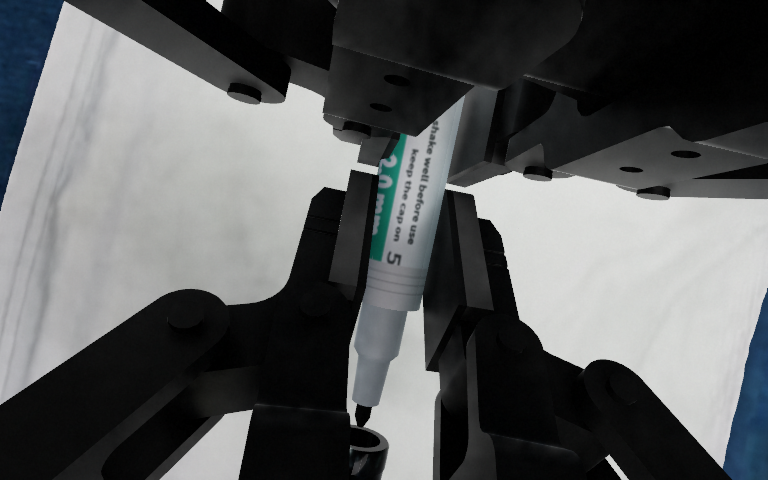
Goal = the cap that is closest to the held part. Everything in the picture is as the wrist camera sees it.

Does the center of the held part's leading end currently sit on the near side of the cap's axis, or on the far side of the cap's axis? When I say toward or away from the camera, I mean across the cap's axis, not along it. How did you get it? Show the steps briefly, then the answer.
Leading end at [360, 426], cap at [357, 437]
Gap along the axis ≈ 3.3 mm
Pushed straight in, it lands at [357, 439]
Its miss has a component of 2.5 px to the near side
Scale that way ≈ 1.58 px/mm
Offset = 2.5 / 1.58 = 1.6 mm
Final answer: near side
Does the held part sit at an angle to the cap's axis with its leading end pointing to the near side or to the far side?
far side
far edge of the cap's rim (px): [359, 428]
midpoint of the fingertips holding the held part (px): [401, 229]
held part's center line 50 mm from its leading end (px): [401, 226]
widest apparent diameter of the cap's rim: 46 px
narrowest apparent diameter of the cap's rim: 18 px
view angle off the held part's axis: 65 degrees
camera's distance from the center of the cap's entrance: 12.9 cm
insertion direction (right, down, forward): [-0.21, 0.98, -0.03]
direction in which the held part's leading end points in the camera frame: [-0.20, 0.98, 0.07]
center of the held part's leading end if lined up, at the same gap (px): [360, 423]
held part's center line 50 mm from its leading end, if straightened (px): [402, 226]
